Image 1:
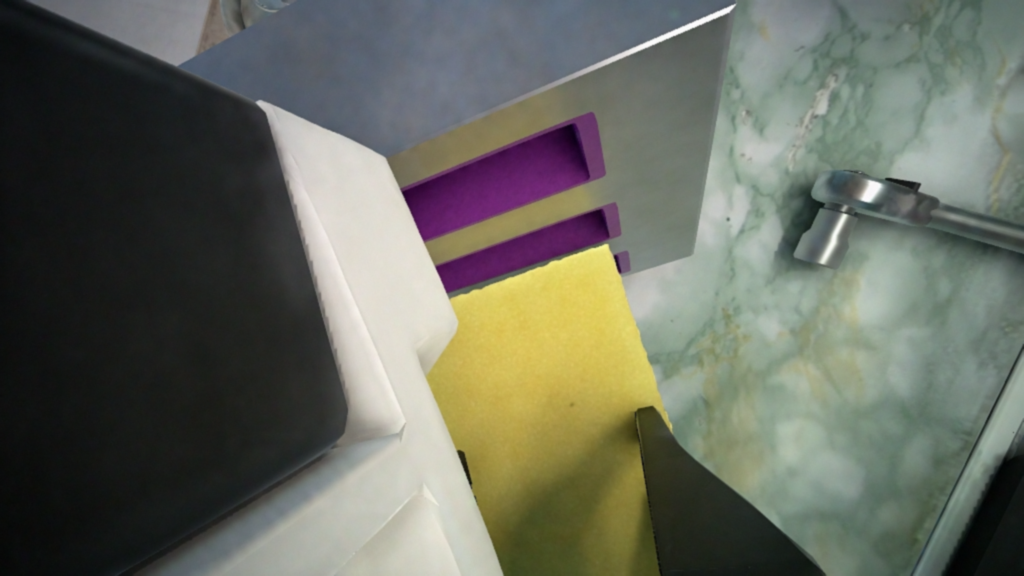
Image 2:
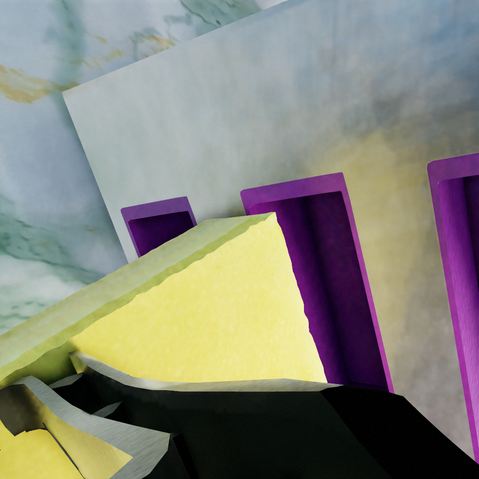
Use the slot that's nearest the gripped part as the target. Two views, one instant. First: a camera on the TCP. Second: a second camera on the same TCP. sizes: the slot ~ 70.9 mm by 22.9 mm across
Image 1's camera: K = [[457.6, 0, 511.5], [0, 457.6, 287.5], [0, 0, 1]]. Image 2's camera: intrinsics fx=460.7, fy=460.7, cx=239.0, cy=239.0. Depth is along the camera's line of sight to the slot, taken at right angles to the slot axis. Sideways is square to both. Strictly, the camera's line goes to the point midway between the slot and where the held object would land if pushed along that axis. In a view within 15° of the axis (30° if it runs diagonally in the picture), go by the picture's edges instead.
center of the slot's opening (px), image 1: (496, 261)
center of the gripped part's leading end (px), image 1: (507, 282)
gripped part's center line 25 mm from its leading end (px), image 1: (530, 356)
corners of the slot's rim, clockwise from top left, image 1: (376, 287), (602, 207), (611, 237), (414, 303)
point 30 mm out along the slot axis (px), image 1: (517, 356)
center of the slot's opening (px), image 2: (329, 339)
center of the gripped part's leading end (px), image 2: (285, 345)
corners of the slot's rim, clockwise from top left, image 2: (247, 203), (344, 190), (406, 465), (319, 447)
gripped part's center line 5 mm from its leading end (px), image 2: (272, 357)
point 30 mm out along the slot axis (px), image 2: (272, 433)
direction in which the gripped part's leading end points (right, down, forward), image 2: [0.65, -0.42, 0.63]
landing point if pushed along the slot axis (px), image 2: (292, 336)
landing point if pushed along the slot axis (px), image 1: (505, 271)
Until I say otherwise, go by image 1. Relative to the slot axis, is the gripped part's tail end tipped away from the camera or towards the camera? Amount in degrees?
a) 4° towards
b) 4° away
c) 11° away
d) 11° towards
c
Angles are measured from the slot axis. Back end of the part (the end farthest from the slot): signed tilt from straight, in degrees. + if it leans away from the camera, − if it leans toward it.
11°
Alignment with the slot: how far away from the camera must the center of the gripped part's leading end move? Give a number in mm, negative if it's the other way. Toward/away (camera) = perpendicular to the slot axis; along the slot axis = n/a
-9.6
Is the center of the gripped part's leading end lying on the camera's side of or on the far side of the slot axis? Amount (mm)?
9.6 mm to the far side
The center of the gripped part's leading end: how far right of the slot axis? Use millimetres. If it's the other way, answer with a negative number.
2.2
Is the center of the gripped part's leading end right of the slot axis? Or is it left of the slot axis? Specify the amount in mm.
2.2 mm right
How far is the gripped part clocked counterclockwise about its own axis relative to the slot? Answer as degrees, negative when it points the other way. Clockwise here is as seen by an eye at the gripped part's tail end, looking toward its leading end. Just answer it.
1
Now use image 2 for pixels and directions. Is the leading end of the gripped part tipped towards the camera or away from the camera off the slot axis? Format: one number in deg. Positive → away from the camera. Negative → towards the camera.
-8
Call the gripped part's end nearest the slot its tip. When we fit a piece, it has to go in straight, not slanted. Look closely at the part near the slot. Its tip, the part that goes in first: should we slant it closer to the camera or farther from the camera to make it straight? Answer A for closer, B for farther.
B
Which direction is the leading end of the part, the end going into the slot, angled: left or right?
right
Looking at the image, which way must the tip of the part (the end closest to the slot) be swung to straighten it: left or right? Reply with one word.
left
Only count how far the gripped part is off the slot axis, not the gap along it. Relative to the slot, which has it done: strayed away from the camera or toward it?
away
